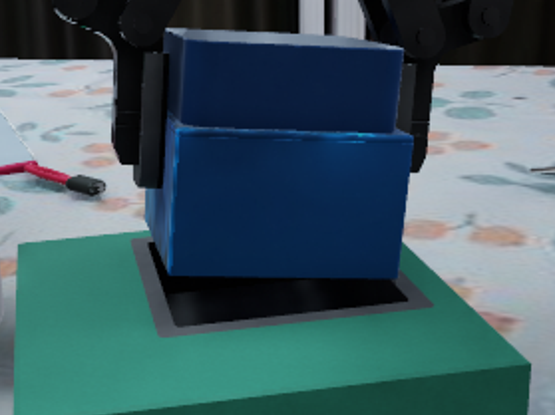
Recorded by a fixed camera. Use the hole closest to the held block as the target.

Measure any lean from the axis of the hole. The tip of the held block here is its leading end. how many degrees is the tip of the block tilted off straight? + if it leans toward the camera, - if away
+6.3°
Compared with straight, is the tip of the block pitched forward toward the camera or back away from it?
The tip is pitched forward toward the camera.
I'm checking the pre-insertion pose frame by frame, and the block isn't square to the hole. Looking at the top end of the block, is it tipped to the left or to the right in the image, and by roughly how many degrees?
To the right, about 5.9°
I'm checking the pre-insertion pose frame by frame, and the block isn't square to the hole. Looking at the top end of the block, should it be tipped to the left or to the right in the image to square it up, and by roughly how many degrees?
To the left, about 5.9°
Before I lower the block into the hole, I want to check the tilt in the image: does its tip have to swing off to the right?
Yes
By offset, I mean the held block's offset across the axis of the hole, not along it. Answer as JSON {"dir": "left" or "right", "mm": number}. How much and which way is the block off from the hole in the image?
{"dir": "left", "mm": 1.7}
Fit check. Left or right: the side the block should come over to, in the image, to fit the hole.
Right
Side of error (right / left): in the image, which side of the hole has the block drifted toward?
Left
